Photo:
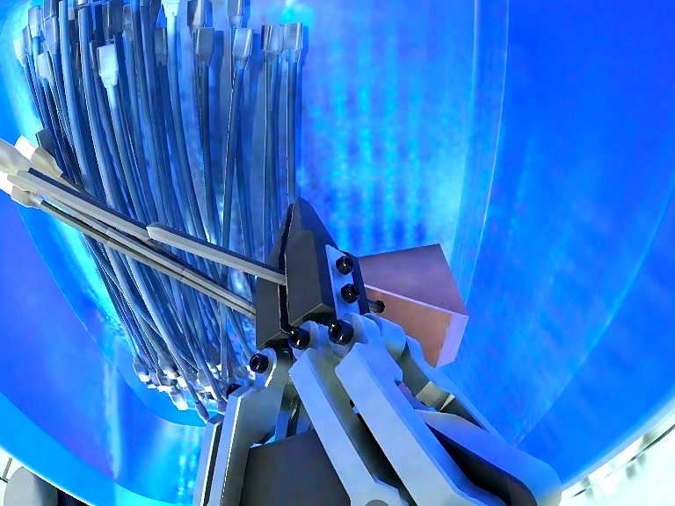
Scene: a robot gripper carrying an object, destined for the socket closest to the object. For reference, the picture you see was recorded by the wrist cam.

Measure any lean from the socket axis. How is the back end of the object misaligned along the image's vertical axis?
Tilted up
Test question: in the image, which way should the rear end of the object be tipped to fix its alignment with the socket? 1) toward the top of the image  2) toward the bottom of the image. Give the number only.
2
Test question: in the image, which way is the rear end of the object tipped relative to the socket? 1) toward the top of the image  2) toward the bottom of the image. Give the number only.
1
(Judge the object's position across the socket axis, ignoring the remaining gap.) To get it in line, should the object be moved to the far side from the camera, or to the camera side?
To the camera side, 2.0 mm.
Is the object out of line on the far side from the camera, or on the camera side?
On the far side from the camera, 2.0 mm.
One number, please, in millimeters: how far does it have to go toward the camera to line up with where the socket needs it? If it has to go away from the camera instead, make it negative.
+2.0 mm
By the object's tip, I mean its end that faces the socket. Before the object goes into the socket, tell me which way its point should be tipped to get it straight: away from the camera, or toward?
Away
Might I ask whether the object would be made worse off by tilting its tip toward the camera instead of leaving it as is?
Yes
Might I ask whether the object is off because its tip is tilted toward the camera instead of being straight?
Yes
